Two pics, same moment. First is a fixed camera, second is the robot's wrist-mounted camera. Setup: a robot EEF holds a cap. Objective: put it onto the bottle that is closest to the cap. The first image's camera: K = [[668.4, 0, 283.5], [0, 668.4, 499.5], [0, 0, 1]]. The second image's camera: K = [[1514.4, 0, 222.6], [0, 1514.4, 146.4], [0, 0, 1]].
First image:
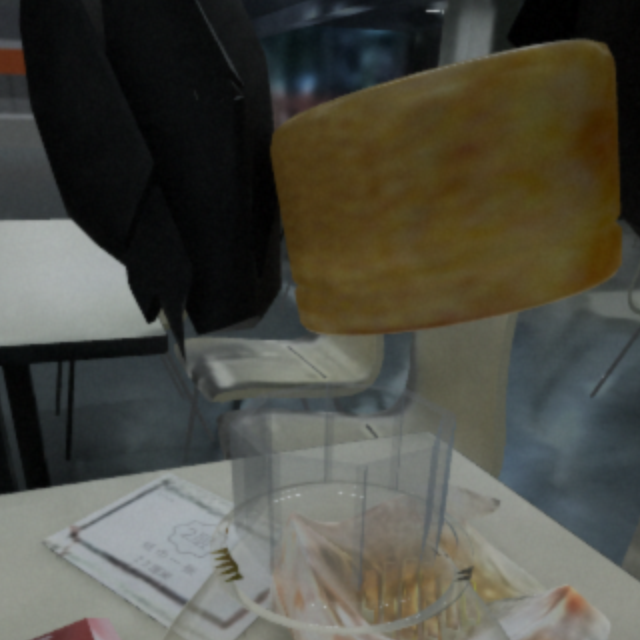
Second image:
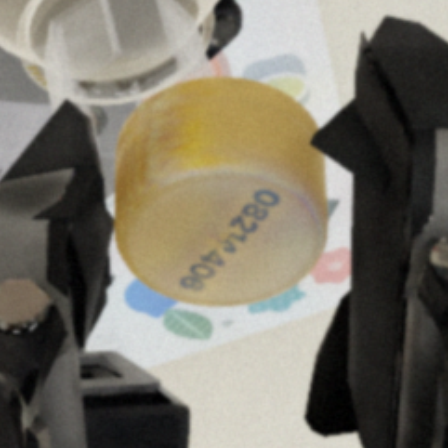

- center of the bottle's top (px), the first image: (343, 418)
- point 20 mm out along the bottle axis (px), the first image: (352, 211)
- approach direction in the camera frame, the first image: [0.00, 0.87, 0.50]
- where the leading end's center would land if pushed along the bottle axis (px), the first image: (436, 417)
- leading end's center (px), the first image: (451, 294)
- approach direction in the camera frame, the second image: [-0.23, -0.73, 0.65]
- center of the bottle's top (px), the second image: (135, 107)
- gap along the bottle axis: 12.6 mm
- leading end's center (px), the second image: (220, 152)
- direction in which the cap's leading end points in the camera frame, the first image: [0.21, 0.89, 0.40]
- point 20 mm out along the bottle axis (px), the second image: (163, 211)
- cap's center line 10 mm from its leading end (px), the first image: (438, 180)
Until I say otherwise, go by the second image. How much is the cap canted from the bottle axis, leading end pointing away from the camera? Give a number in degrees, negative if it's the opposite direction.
7
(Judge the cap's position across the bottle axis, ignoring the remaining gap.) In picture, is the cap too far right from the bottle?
Yes
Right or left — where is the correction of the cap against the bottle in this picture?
Left
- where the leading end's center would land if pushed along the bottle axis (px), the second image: (200, 89)
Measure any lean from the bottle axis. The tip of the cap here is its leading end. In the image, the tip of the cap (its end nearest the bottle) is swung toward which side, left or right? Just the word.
right
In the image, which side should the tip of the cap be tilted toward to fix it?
Left
